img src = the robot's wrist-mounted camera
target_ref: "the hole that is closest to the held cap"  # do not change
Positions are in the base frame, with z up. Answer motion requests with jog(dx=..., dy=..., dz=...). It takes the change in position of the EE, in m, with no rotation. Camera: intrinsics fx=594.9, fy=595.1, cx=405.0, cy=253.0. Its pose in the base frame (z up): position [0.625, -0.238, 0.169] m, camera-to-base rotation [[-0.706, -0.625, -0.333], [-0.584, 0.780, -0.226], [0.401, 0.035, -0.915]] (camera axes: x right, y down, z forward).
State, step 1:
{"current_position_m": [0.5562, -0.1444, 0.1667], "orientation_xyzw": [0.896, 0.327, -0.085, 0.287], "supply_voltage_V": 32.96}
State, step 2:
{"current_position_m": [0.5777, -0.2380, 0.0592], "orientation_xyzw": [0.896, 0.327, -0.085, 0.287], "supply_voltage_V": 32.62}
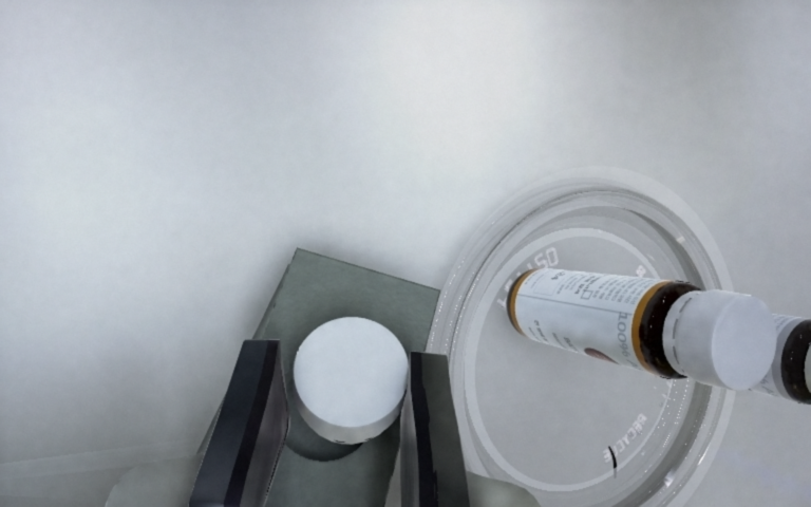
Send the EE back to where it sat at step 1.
jog(dx=-0.0215, dy=0.0936, dz=0.1075)
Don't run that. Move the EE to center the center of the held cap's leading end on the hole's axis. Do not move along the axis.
jog(dx=0.0036, dy=0.0028, dz=-0.0014)
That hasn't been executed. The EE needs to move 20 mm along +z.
jog(dx=0.0000, dy=0.0000, dz=0.0200)
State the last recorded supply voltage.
32.62 V
